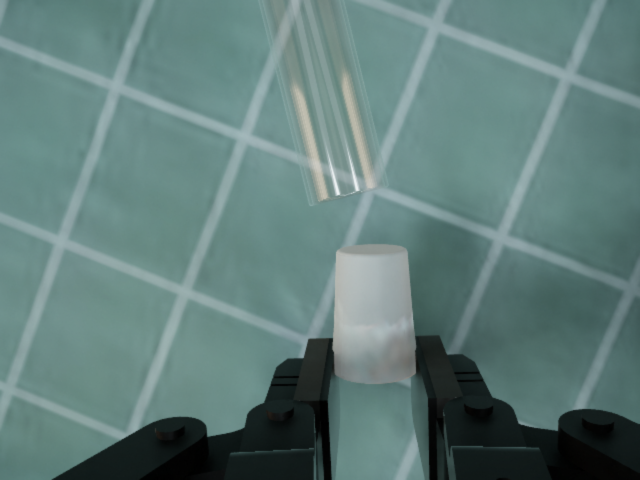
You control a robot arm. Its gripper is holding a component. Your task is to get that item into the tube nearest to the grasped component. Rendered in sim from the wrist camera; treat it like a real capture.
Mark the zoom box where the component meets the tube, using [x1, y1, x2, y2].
[210, 130, 500, 420]
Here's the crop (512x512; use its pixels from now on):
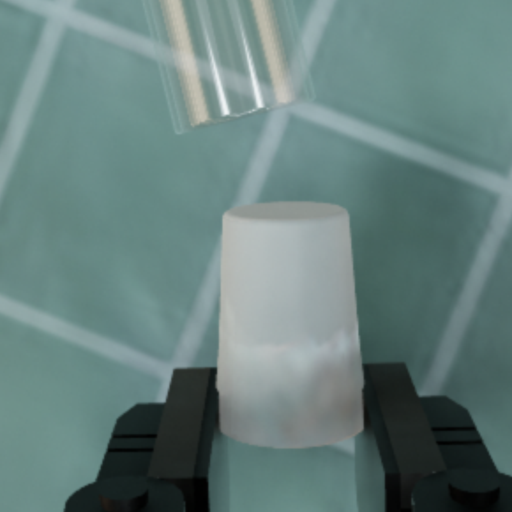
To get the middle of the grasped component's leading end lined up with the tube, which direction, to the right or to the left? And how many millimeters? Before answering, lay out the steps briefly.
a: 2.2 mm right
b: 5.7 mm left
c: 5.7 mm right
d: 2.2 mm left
Leading end at [285, 209], tube at [245, 116]
Gap along the axis ≈ 12.7 mm
Pushed straight in, it lands at [261, 112]
Its miss has a component of 16.5 px to the right
Scale that way ≈ 7.62 px/mm
Offset = 16.5 / 7.62 = 2.2 mm
=> d
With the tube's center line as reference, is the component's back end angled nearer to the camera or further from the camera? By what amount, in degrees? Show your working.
If it were straight, the component would be seen about 95° from end-on
It's seen about 99° from end-on
Its back end leans 99 - 95 = 4° further from the camera, so its leading end points nearer to the camera
=> Further, 4°
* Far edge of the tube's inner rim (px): [245, 116]
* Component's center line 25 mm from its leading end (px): [290, 400]
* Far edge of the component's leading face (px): [283, 200]
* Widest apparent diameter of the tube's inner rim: 132 px
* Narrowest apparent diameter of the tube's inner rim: 2 px
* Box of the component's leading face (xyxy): [222, 200, 348, 219]
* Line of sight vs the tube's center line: 90°
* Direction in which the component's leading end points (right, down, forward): [-0.04, -0.99, -0.13]
